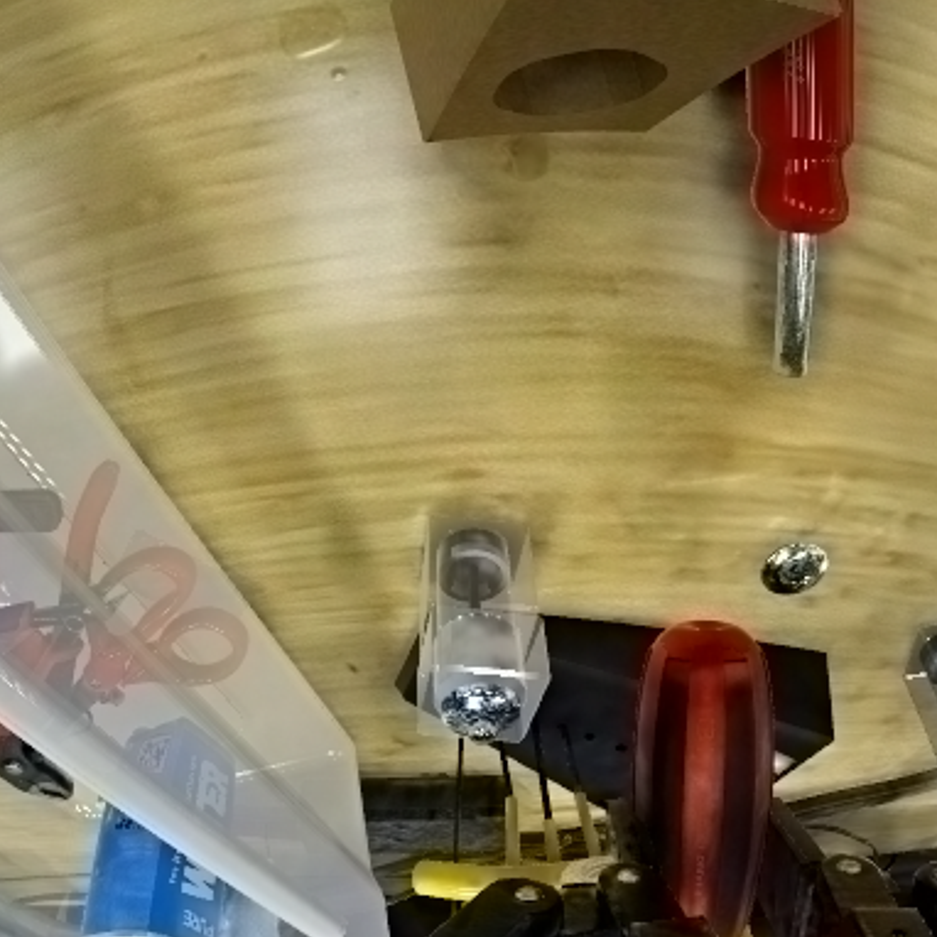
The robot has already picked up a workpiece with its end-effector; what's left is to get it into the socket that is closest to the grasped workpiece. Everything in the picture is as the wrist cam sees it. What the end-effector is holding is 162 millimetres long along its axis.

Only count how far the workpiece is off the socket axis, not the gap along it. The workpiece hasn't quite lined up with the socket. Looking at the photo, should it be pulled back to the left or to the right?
It should be pulled back to the left.

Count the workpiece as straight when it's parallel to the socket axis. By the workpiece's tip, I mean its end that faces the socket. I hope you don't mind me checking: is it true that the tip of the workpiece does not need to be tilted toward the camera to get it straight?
No

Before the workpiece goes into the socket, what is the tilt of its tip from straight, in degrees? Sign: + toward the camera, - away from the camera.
-9°

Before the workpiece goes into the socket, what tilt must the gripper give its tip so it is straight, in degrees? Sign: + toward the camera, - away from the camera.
+9°

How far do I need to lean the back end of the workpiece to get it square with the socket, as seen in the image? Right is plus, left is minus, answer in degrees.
6°

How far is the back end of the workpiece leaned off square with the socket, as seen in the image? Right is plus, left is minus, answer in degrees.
-6°
